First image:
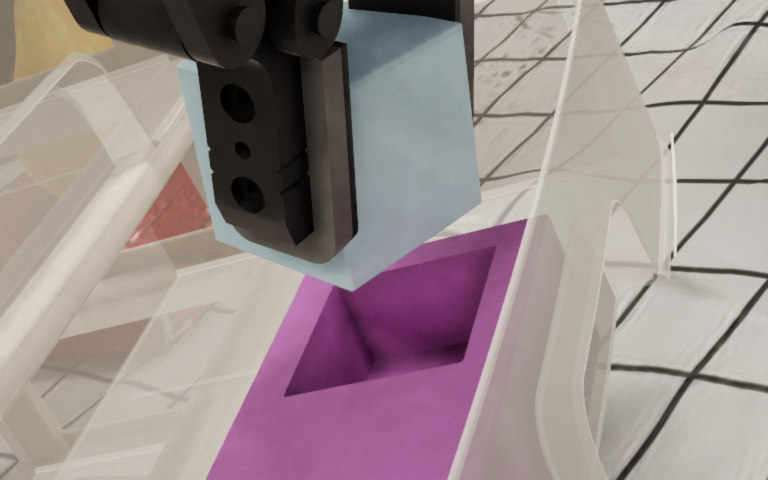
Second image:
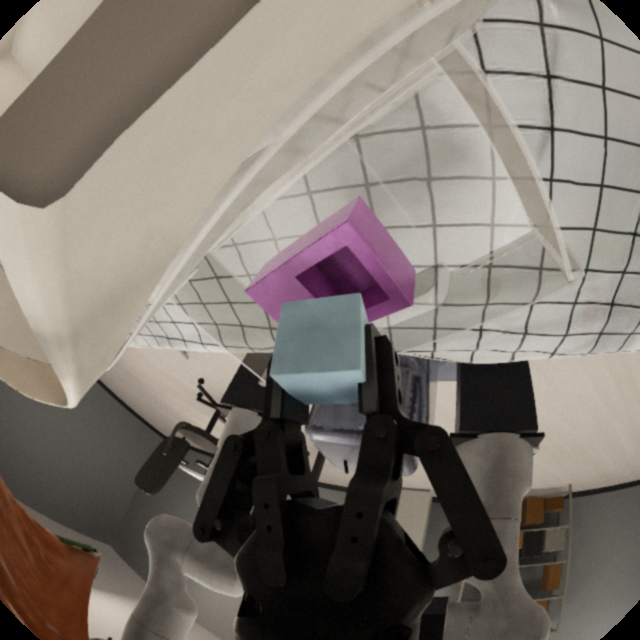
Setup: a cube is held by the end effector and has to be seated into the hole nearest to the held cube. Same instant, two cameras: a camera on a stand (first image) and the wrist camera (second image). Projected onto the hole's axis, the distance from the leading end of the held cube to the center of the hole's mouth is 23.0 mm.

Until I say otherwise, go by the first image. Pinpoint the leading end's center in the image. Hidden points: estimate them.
(348, 222)

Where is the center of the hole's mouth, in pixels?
(392, 319)

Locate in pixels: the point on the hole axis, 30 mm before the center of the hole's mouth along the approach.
(327, 190)

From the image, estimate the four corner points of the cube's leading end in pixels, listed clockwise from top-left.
(215, 241), (345, 162), (483, 203), (352, 293)

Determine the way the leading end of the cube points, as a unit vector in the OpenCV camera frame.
[0.13, 0.86, 0.49]

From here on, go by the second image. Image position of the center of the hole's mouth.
(341, 287)

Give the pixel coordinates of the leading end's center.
(330, 320)

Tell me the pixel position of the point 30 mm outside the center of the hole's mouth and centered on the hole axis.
(325, 328)

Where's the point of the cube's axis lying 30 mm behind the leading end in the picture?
(326, 379)

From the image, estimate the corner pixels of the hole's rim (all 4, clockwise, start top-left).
(294, 276), (346, 245), (390, 299), (337, 321)

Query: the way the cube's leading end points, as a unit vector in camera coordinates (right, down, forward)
[0.07, -0.82, 0.57]

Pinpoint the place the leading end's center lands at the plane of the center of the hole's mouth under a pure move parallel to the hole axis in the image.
(342, 290)

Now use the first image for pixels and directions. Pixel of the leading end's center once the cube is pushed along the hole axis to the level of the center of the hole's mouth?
(398, 320)

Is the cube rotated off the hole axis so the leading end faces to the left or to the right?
left

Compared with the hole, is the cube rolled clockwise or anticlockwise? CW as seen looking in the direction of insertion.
clockwise

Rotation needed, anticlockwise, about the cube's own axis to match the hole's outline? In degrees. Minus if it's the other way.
28

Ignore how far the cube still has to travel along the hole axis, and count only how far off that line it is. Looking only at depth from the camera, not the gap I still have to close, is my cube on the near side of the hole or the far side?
It's on the near side.

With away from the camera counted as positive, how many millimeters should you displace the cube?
1.5 mm

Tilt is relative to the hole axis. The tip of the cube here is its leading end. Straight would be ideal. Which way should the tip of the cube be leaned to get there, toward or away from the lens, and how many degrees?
Toward the lens, 5°

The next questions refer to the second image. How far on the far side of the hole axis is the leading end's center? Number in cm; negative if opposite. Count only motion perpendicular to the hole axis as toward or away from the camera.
0.16

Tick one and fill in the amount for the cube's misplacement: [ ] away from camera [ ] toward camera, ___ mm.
Away from camera, 1.6 mm
